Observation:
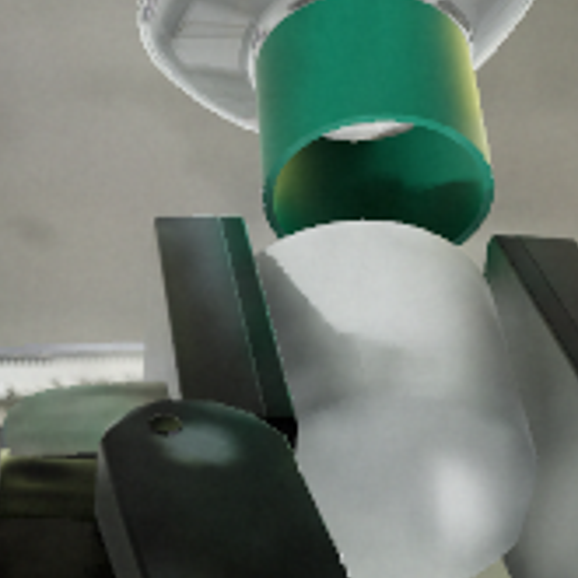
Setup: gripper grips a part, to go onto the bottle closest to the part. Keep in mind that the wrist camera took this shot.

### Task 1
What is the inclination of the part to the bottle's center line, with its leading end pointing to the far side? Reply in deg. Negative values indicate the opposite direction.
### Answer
5

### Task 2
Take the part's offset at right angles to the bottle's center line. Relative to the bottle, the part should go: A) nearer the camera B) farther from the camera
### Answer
B

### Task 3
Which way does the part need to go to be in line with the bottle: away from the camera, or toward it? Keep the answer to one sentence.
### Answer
It needs to go away from the camera.

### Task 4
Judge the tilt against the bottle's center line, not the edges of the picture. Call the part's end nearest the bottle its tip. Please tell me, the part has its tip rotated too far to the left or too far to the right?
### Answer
Too far to the left.

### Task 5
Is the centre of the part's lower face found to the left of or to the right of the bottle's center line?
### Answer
Left
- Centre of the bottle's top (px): (377, 196)
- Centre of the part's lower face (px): (351, 325)
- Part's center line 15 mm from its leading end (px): (379, 467)
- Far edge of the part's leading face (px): (364, 423)
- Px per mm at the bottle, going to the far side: 7.8
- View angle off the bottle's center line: 47 degrees
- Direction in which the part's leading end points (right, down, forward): [0.00, -0.57, 0.82]
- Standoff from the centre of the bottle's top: 17.2 mm
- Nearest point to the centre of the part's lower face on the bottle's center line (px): (397, 349)
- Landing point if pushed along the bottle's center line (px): (335, 173)
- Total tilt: 7 degrees
